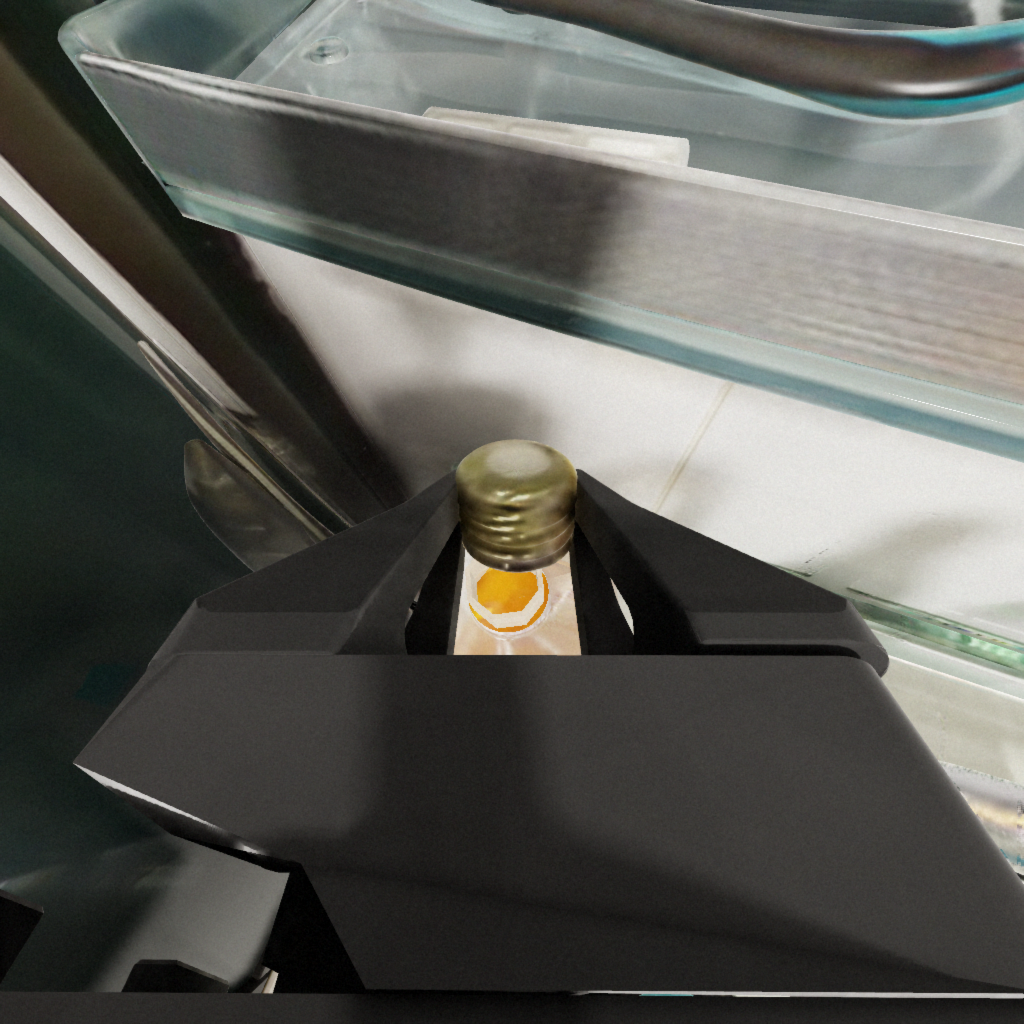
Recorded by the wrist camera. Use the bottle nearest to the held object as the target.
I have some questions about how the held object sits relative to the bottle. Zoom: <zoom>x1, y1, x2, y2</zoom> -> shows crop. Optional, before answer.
<zoom>410, 420, 660, 670</zoom>
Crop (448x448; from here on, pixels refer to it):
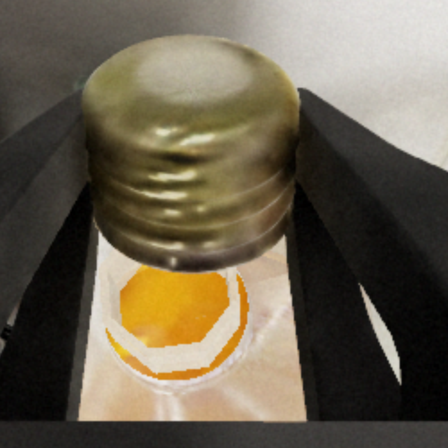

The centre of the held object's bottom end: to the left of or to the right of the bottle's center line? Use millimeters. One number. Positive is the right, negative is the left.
6.0

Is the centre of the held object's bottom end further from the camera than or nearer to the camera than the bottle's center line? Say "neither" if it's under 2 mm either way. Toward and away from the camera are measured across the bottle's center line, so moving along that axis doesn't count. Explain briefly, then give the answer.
Bottom at (192, 197), bottle at (169, 284)
Gap along the axis ≈ 19.4 mm
Pushed straight on, it lands at (198, 240)
Its miss has a component of 37.4 px further from the camera
Scale that way ≈ 5.98 px/mm
Offset = 37.4 / 5.98 = 6.3 mm
Answer: Further

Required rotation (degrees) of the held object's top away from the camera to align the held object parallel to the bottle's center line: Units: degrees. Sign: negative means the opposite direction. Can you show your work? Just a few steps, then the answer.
Bottom at (192, 197)
10 mm back along its center line: (193, 142)
If it were straight, that would be at (188, 169)
The difference has a component of 28.5 px further from the camera
At about 6.94 px/mm, that's 28.5 / 6.94 = 4.1 mm
Its top leans asin(4.1 / 10) = 24° that way, so its bottom points nearer to the camera
Answer: -24

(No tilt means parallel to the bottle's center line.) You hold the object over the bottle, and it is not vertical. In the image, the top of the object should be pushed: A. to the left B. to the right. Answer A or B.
A

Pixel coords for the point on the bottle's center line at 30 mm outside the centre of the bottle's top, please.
(151, 220)

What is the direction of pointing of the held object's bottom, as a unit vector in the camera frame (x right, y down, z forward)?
[0.00, 0.75, 0.66]

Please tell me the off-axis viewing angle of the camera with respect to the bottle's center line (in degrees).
16
